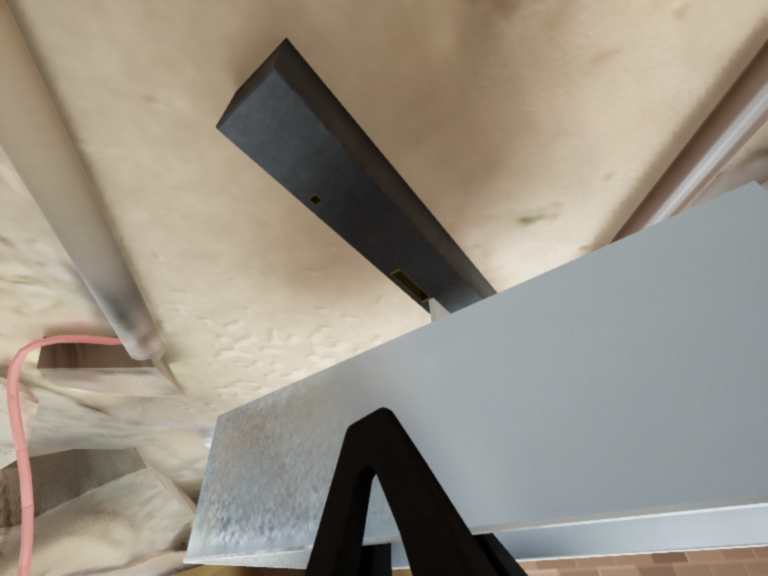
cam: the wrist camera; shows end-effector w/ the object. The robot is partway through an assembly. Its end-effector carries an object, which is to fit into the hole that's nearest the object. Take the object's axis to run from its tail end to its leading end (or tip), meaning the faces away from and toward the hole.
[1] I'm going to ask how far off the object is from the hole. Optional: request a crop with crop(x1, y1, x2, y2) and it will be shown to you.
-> crop(300, 210, 590, 500)
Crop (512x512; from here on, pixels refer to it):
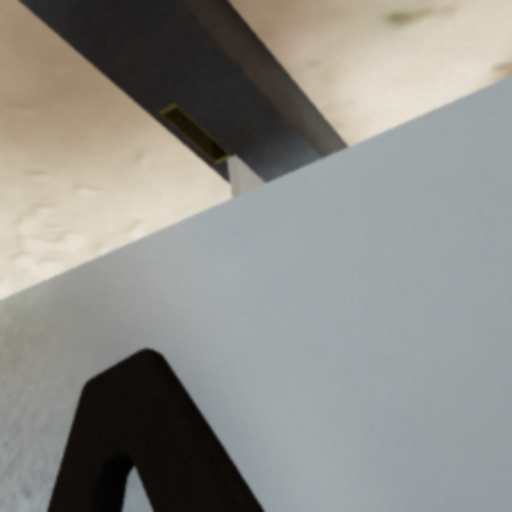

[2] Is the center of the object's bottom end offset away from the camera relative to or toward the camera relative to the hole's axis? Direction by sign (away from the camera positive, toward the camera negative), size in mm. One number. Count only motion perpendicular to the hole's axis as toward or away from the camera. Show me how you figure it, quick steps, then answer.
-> Leading end at (254, 178), hole at (196, 135)
Gap along the axis ≈ 12.6 mm
Pushed straight in, it lands at (247, 143)
Its miss has a component of 15.7 px away from the camera
Scale that way ≈ 2.27 px/mm
Offset = 15.7 / 2.27 = 6.9 mm
=> +6.9

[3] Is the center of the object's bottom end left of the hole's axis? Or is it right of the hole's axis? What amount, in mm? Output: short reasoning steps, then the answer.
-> Leading end at (254, 178), hole at (196, 135)
Gap along the axis ≈ 12.6 mm
Pushed straight in, it lands at (247, 143)
Its miss has a component of 48.8 px right
Scale that way ≈ 3.56 px/mm
Offset = 48.8 / 3.56 = 13.7 mm
=> 13.7 mm right

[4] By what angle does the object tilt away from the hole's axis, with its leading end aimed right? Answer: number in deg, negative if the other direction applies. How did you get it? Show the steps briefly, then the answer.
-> Leading end at (254, 178)
50 mm back along its center line: (286, 359)
If it were straight, that would be at (290, 358)
The difference has a component of 4.0 px left
At about 4.59 px/mm, that's 4.0 / 4.59 = 0.9 mm
Its tail end leans asin(0.9 / 50) = 1° that way, so its leading end points right
=> +1

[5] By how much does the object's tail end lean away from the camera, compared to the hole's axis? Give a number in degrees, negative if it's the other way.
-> 0

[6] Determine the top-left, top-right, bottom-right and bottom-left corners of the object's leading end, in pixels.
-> (227, 159), (235, 154), (280, 195), (271, 199)
